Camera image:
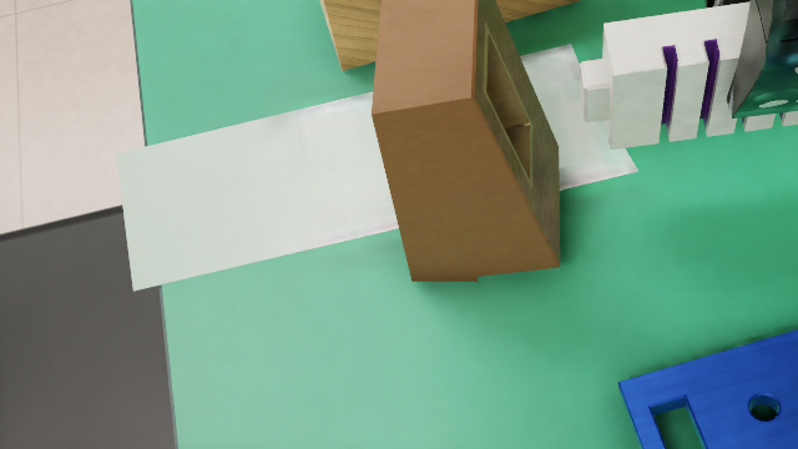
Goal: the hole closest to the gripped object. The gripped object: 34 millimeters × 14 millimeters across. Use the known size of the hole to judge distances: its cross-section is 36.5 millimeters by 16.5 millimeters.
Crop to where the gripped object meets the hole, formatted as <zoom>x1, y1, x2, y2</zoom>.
<zoom>420, 0, 790, 370</zoom>
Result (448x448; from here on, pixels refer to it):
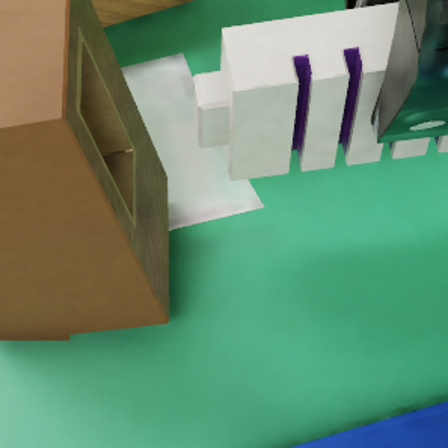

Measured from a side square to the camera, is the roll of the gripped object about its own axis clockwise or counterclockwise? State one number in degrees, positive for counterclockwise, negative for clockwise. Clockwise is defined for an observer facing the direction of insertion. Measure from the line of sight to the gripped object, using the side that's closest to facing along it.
-31.6

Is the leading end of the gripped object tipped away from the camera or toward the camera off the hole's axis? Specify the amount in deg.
Toward, 13.4 degrees

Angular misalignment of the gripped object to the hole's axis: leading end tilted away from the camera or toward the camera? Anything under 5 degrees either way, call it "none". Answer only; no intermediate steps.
Toward

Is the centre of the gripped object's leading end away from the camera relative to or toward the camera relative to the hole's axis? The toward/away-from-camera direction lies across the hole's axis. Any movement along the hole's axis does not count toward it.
Away

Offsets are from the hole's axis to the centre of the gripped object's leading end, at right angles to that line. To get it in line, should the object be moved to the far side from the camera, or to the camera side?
To the camera side, 11.3 mm.

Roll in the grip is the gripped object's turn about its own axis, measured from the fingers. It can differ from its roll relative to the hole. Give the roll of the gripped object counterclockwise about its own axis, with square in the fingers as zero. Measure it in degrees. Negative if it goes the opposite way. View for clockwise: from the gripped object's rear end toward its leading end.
8.0

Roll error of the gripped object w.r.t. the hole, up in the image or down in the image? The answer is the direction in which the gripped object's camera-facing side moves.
Down

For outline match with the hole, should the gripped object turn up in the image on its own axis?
Yes

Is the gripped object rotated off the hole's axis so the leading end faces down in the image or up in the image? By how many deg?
Up, 1.1 degrees
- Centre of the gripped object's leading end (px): (195, 112)
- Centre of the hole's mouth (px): (108, 132)
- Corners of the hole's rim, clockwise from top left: (82, 38), (133, 149), (132, 218), (80, 112)
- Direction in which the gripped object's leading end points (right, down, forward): [-0.99, 0.13, 0.10]
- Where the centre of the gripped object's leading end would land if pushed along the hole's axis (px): (120, 124)
